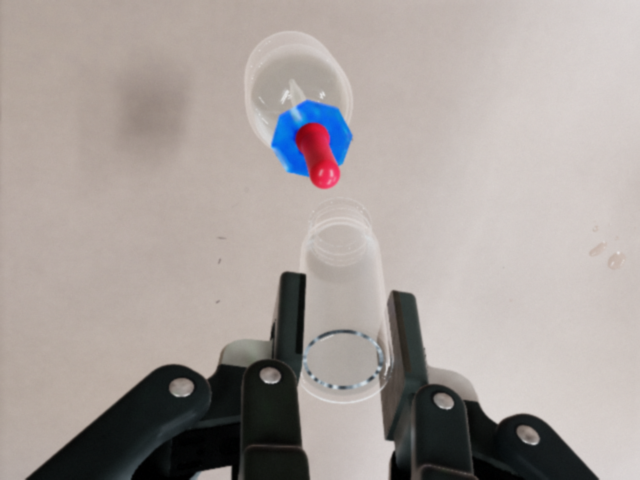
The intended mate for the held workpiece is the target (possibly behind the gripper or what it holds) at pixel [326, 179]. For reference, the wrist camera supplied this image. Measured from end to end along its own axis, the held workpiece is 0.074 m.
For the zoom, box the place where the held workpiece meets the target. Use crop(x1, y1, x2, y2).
crop(260, 160, 390, 290)
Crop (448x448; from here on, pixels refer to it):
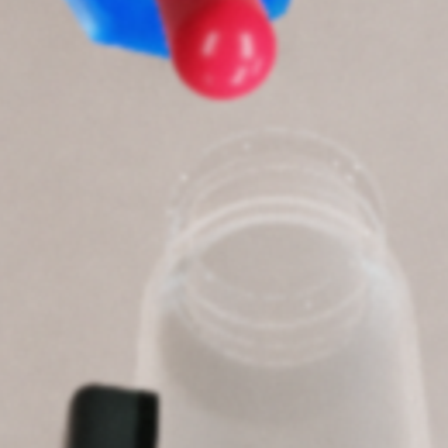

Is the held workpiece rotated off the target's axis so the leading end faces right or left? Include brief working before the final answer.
Leading end at (274, 221)
30 mm back along its center line: (278, 385)
If it were straight, that would be at (330, 382)
The difference has a component of 50.0 px left
At about 10.67 px/mm, that's 50.0 / 10.67 = 4.7 mm
Its rear end leans asin(4.7 / 30) = 9° that way, so its leading end points right
Final answer: right

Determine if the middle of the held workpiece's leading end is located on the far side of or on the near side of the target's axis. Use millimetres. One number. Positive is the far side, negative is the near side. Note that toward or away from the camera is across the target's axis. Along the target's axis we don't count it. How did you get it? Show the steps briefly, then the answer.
Leading end at (274, 221), target at (230, 67)
Gap along the axis ≈ 27.6 mm
Pushed straight on, it lands at (233, 103)
Its miss has a component of 34.9 px to the far side
Scale that way ≈ 7.56 px/mm
Offset = 34.9 / 7.56 = 4.6 mm
Final answer: 4.6

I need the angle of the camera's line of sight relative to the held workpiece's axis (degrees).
31

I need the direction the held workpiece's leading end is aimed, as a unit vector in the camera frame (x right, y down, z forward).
[0.02, -0.54, 0.84]
